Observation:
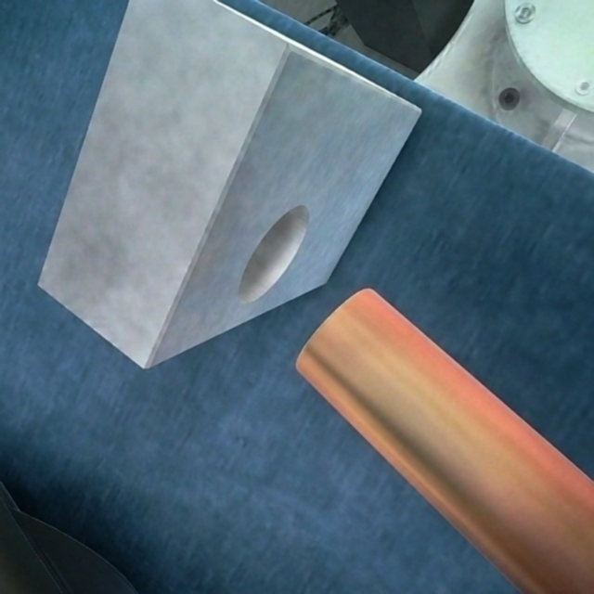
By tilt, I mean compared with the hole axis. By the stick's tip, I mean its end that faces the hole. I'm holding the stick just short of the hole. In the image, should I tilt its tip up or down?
Down
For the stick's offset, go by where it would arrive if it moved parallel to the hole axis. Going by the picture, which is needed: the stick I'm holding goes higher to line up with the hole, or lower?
higher
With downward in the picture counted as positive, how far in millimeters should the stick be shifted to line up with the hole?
-6 mm
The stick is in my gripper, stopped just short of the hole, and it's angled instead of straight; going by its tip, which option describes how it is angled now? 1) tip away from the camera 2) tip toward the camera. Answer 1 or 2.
1
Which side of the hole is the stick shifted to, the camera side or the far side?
The far side, 4 mm.
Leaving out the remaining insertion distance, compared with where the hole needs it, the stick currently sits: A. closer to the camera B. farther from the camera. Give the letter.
B
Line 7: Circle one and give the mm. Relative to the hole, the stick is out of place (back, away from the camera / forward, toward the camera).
Back, away from the camera, 4 mm
